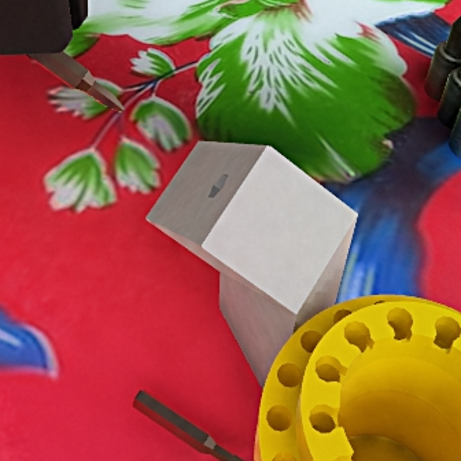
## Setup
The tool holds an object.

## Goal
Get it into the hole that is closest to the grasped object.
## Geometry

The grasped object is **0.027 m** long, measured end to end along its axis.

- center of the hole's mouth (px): (218, 186)
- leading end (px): (122, 110)
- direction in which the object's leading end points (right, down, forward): [0.76, 0.59, 0.26]
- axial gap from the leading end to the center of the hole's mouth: 23.6 mm
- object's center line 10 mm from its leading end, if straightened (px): (76, 75)
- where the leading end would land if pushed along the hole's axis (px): (226, 187)
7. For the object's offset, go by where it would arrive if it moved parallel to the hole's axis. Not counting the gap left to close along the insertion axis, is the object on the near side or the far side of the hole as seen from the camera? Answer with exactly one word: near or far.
near
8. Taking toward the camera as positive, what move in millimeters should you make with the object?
-4.5 mm
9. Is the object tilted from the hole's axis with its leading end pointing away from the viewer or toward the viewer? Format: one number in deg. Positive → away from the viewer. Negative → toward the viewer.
0.2
